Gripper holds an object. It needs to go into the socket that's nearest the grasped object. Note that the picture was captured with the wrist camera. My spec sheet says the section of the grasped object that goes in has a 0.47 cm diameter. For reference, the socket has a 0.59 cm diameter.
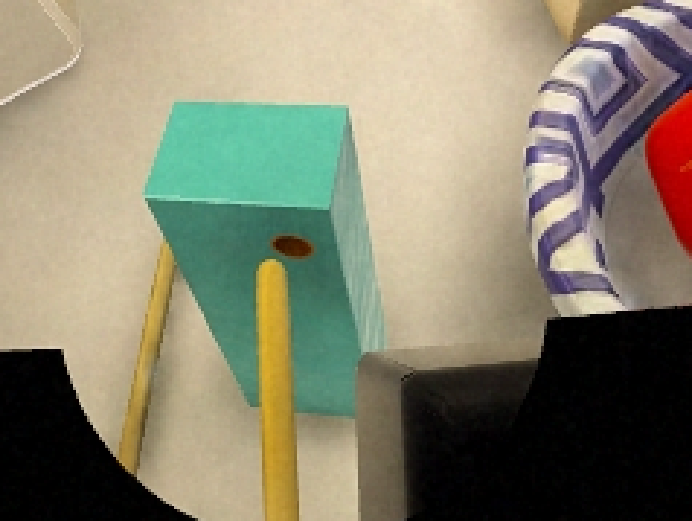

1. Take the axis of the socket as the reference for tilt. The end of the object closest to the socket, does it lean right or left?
It leans left.
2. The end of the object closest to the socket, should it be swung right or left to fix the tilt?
It should be swung right.
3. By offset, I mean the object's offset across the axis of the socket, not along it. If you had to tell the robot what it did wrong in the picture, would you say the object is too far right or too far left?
I'd say it's too far left.
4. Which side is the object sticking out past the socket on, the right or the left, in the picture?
left
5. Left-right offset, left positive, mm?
2.7 mm
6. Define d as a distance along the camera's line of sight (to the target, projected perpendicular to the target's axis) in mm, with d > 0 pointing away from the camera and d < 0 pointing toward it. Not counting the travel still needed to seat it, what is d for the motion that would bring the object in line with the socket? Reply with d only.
4.1
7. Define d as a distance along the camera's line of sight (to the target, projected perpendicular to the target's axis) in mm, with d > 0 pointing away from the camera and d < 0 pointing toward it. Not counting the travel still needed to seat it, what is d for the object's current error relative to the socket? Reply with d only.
-4.1
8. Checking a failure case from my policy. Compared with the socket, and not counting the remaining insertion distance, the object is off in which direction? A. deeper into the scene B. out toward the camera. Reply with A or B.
B
